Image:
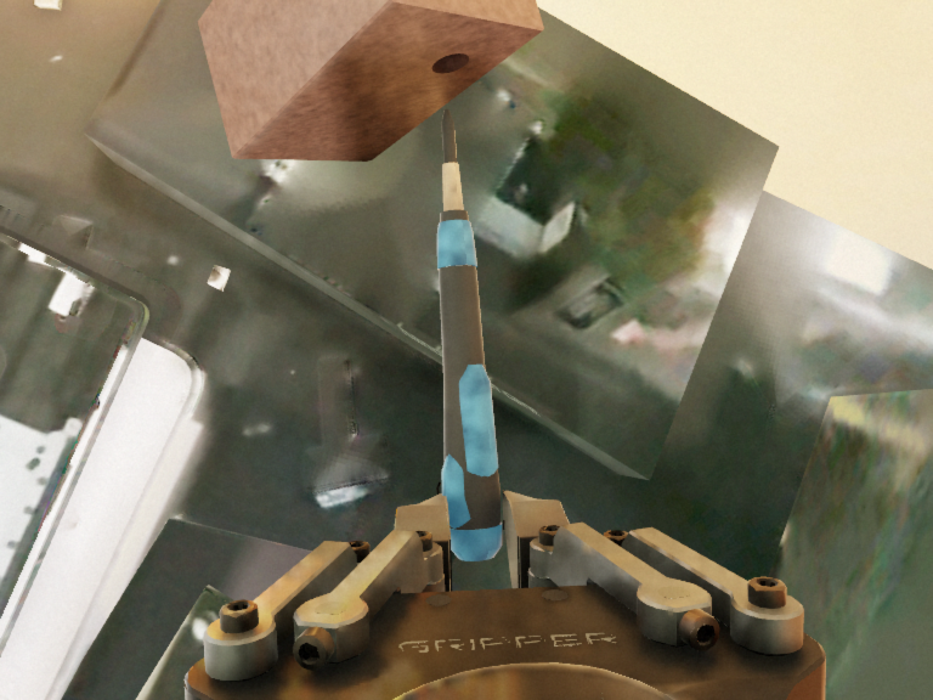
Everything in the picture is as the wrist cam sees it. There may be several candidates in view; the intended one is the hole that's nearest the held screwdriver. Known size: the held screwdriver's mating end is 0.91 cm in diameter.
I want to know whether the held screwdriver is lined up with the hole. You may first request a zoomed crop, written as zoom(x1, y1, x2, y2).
zoom(340, 0, 570, 230)
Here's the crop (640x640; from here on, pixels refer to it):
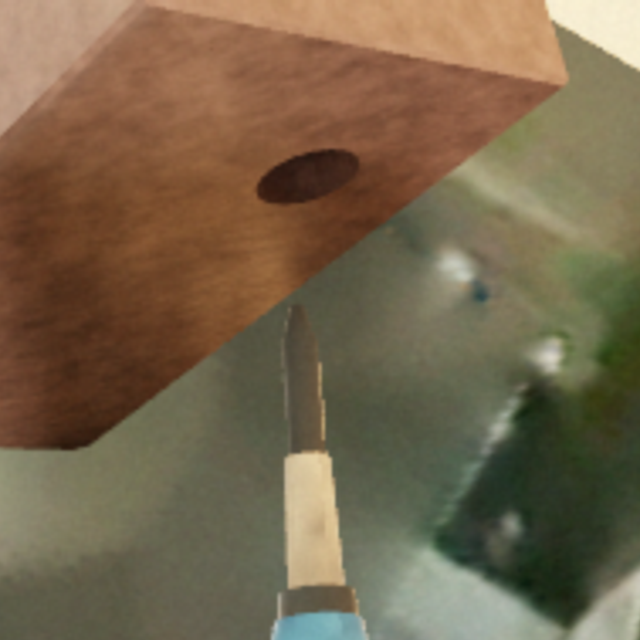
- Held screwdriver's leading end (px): [297, 306]
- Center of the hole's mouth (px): [308, 177]
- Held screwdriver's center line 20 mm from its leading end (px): [310, 497]
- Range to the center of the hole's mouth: 25.2 cm
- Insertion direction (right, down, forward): [-0.26, -0.96, 0.08]
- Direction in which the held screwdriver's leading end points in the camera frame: [-0.07, -1.00, 0.05]
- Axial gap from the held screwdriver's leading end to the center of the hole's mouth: 16.2 mm
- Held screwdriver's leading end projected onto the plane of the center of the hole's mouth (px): [256, 161]
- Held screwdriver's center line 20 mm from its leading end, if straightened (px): [348, 488]
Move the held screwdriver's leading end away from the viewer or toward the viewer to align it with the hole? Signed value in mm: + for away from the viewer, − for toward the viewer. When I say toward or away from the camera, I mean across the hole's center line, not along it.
+7.3
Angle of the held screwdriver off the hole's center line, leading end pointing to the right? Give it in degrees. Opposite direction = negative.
+12
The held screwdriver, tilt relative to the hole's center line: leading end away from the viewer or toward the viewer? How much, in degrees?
1° toward
